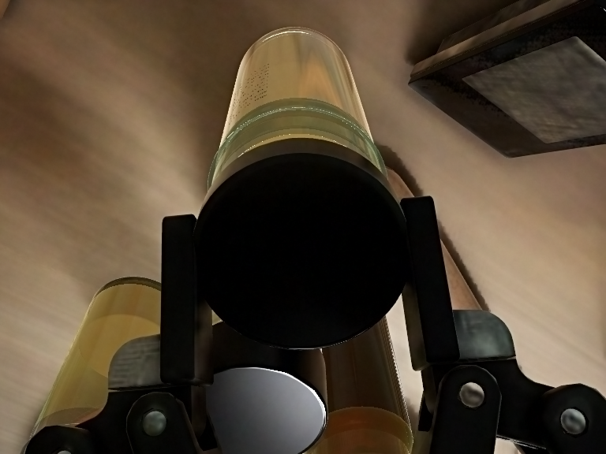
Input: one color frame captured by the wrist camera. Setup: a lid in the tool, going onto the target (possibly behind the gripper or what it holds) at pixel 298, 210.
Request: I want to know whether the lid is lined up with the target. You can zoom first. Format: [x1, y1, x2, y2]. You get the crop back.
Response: [140, 90, 480, 430]
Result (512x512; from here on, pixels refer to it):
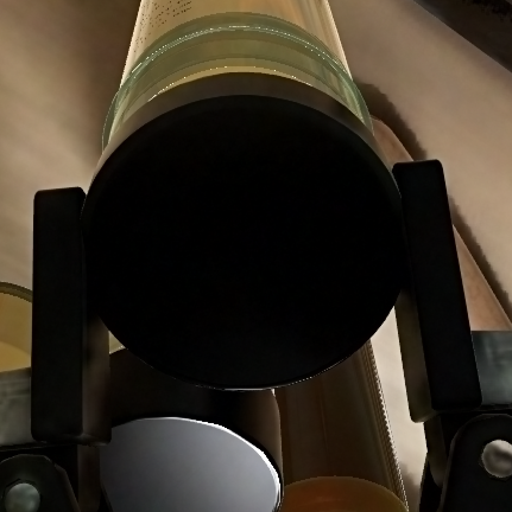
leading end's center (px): (243, 222)
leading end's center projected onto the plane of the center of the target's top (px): (242, 197)
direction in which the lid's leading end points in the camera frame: [-0.01, -0.40, 0.92]
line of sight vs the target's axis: 31°
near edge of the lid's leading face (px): (238, 71)
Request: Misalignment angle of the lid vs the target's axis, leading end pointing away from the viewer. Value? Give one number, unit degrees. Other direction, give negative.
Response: 9
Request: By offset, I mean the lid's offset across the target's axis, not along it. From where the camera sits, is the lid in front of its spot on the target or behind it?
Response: behind
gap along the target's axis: 7.8 mm
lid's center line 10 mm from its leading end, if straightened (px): (244, 258)
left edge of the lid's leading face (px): (88, 227)
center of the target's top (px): (239, 181)
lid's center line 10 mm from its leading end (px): (243, 249)
